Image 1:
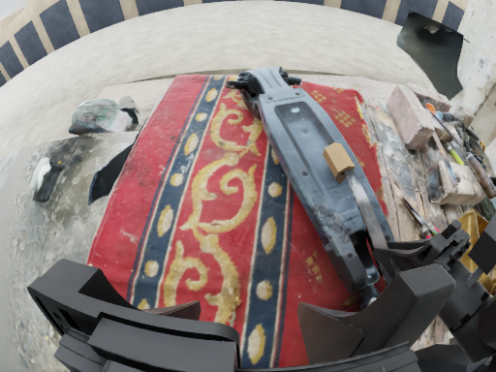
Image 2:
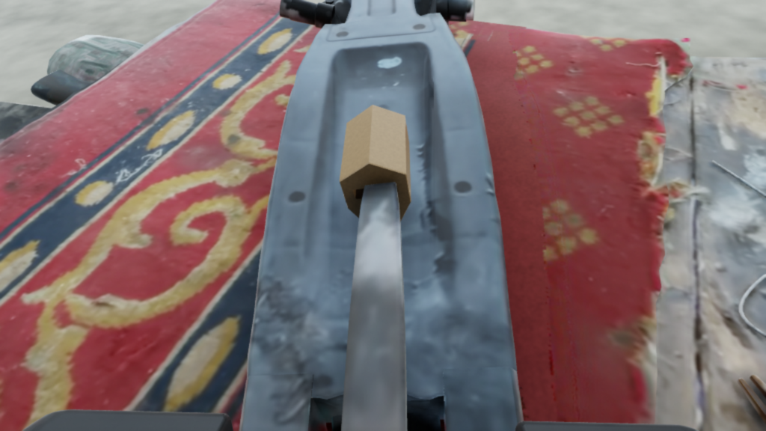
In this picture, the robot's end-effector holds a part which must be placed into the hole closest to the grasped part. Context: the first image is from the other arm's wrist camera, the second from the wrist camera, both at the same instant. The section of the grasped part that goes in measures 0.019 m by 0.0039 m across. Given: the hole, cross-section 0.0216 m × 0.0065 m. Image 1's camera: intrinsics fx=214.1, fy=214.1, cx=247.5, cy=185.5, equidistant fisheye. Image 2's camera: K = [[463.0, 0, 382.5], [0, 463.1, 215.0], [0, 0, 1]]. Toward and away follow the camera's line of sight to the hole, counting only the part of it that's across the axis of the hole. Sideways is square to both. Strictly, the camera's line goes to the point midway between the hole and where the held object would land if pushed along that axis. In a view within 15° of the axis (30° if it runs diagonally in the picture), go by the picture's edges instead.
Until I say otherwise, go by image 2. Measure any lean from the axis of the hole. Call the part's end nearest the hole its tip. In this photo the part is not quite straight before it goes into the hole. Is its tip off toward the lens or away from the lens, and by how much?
Toward the lens, 5°
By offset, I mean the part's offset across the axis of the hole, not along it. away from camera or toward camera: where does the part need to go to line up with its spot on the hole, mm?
away from camera, 5.6 mm
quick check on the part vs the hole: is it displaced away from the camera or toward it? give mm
toward the camera, 5.6 mm
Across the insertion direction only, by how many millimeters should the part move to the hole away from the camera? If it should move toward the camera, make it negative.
+5.6 mm
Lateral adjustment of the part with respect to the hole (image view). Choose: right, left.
Left
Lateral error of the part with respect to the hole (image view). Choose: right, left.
Right
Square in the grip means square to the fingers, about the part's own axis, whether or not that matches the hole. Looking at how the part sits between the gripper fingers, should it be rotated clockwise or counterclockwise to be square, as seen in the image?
Clockwise
